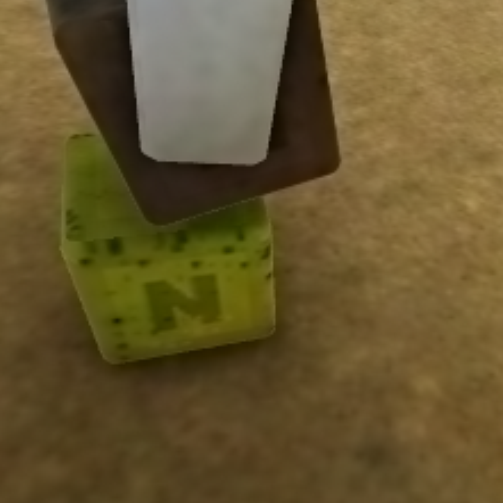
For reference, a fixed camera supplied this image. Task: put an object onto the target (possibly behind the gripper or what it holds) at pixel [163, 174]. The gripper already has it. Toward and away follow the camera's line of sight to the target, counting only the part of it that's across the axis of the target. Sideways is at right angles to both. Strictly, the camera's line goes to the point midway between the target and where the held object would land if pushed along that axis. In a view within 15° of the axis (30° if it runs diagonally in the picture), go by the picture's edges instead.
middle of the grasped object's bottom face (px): [229, 151]
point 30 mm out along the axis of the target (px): [134, 26]
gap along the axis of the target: 5.4 mm
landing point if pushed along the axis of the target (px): [231, 173]
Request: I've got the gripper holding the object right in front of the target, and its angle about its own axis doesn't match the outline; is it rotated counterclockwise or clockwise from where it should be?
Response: It's rotated 6° counterclockwise from where it should be.
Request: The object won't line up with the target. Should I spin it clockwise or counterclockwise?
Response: Spin it 6° clockwise.
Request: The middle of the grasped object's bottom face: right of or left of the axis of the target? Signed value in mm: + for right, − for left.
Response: 12.9
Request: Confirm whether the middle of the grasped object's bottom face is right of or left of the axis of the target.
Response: right
